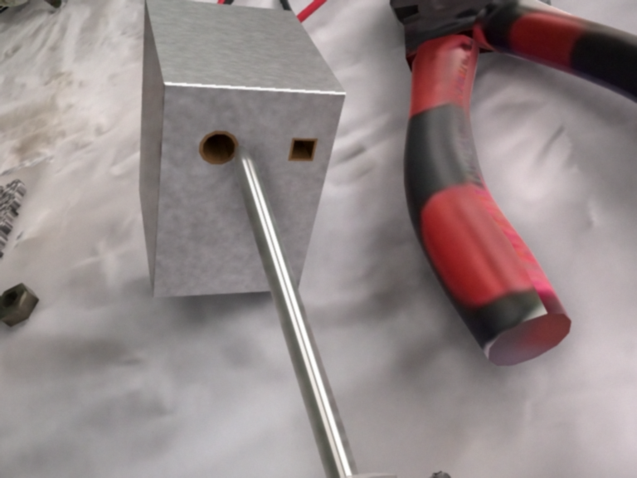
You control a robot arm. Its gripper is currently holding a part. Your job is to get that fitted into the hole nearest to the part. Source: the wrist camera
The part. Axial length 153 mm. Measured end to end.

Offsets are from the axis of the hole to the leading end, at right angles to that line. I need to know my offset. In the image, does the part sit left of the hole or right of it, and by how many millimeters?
Right of it, 4.3 mm
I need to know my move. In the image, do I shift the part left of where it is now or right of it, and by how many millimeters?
Left of it, 4.3 mm
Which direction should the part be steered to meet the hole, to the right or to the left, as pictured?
It should be steered to the left.
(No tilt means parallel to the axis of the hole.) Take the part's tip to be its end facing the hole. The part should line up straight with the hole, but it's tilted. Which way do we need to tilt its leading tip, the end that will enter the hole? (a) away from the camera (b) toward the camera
a
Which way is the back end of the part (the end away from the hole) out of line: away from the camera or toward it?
Away from the camera
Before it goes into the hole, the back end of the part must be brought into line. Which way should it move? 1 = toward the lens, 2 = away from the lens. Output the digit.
1
